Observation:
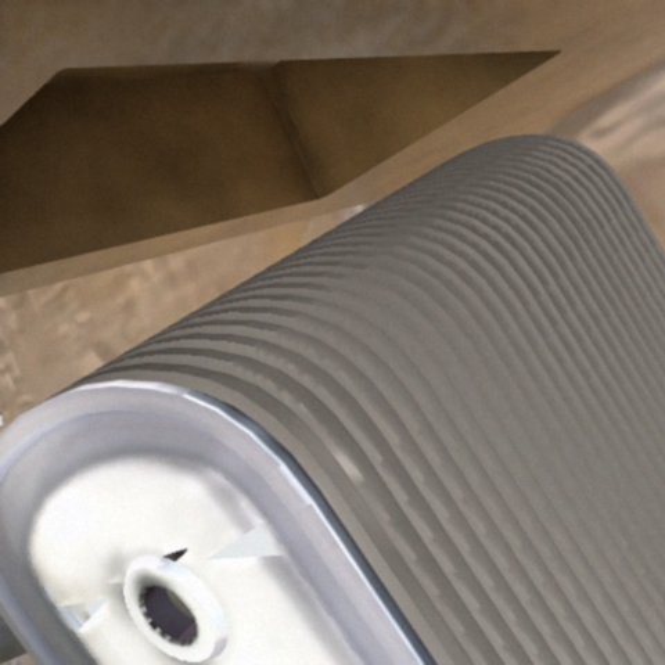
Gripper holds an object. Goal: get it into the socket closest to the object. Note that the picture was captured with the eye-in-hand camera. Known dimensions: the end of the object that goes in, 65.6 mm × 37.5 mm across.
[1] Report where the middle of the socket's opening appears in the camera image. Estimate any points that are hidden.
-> [249, 161]
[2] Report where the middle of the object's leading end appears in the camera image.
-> [294, 251]
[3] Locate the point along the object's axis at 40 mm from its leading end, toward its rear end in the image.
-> [515, 590]
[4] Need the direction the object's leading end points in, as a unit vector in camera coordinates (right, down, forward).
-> [-0.53, -0.84, -0.13]
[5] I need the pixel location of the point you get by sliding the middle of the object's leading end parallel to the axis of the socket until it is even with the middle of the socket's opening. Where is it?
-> [249, 154]
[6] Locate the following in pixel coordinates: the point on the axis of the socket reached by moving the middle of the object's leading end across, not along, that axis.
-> [294, 255]
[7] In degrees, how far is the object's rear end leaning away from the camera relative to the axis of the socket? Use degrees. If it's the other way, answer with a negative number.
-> +5
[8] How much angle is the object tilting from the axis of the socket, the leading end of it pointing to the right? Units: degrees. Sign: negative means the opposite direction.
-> -8
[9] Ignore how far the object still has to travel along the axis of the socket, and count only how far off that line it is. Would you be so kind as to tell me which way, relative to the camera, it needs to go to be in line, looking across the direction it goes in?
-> Away from the camera
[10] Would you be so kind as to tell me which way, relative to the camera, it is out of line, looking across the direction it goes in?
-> Toward the camera
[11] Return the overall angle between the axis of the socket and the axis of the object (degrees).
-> 10°
